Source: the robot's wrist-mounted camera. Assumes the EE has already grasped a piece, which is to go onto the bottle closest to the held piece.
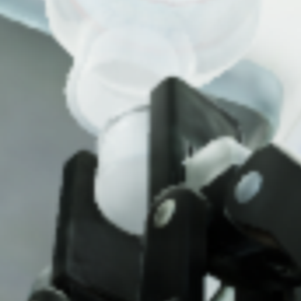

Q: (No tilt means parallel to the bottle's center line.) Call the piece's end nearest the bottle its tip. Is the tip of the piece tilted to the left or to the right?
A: The tip is tilted to the left.
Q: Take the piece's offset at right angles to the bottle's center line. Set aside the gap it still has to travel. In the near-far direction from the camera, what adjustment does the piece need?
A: Move it nearer the camera.
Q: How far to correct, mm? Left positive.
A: 9.6 mm
